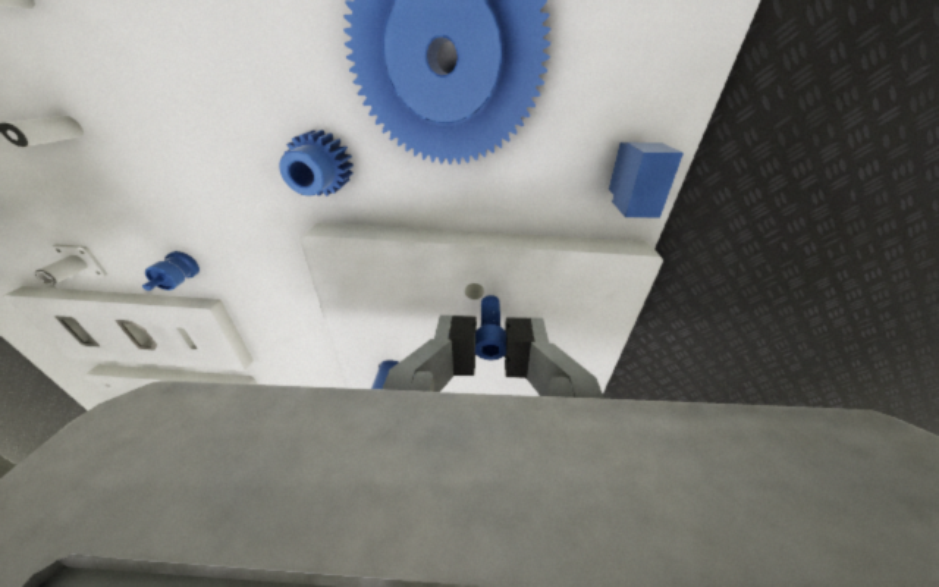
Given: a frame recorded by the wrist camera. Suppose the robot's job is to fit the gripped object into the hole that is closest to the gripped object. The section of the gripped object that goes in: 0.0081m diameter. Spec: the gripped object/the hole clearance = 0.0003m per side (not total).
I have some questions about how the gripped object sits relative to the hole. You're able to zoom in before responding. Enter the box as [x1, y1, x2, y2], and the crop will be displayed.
[420, 200, 570, 350]
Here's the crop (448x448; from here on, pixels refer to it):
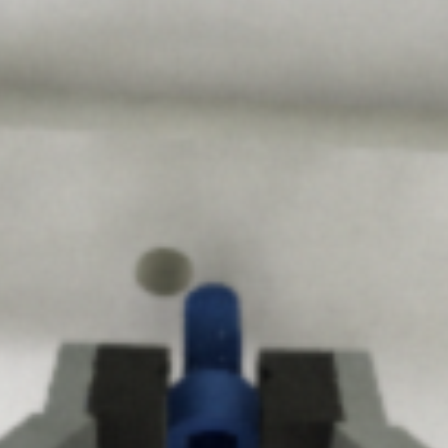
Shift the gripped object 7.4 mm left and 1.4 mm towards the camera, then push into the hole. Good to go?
Not yet. Tilt the gripped object's rear end 4.7 degrees towards the camera, pivoting on its leading end. Then make that move, and guide it straight in.
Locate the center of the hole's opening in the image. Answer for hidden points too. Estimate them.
[164, 273]
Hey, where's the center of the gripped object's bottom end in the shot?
[212, 301]
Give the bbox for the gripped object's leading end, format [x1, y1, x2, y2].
[184, 280, 240, 321]
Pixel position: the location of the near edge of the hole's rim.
[165, 248]
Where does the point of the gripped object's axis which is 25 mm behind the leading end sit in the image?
[212, 431]
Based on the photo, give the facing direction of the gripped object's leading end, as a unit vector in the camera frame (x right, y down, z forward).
[0.05, -0.65, 0.76]
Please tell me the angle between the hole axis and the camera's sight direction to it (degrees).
35.7 degrees
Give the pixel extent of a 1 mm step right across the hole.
6.6
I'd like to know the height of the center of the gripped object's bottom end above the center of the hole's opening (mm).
4.8 mm
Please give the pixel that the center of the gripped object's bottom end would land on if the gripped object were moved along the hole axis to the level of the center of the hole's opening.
[212, 282]
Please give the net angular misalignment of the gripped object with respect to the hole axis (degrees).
4.8 degrees
